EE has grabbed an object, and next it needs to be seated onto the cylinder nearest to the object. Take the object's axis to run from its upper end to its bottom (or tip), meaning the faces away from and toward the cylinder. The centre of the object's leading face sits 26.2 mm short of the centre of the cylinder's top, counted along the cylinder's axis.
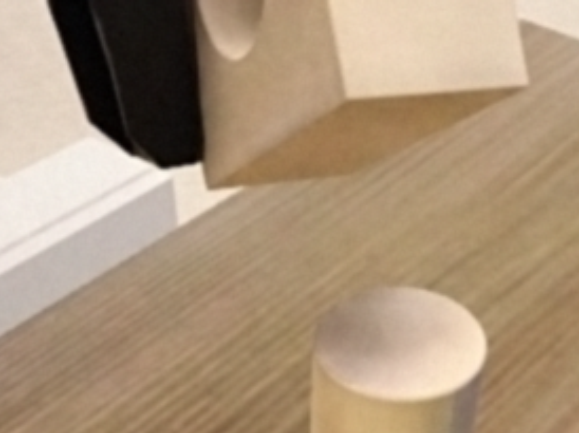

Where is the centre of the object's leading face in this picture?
(350, 144)
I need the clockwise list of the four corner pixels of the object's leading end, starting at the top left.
(205, 191), (347, 100), (531, 86), (351, 175)
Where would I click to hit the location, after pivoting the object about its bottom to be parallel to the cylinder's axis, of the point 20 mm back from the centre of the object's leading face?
(353, 19)
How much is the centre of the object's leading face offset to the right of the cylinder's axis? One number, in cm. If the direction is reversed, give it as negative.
-1.0
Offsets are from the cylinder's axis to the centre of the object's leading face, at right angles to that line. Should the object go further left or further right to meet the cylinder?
right
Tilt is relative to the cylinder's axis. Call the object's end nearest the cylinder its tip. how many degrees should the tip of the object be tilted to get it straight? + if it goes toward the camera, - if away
-38.3°
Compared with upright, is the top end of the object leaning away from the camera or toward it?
away
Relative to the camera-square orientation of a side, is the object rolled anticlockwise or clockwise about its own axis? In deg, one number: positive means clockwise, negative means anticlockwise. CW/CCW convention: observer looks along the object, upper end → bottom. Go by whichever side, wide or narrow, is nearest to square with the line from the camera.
-26.4
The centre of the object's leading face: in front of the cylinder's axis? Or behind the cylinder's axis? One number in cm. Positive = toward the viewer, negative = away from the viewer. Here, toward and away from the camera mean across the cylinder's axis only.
-1.5
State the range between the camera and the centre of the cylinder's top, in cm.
18.7 cm
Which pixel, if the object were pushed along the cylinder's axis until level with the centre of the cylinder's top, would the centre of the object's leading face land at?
(347, 280)
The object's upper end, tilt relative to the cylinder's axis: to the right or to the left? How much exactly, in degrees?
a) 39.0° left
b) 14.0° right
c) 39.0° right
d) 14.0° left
d
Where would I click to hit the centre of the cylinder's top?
(401, 337)
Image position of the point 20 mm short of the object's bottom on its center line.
(324, 13)
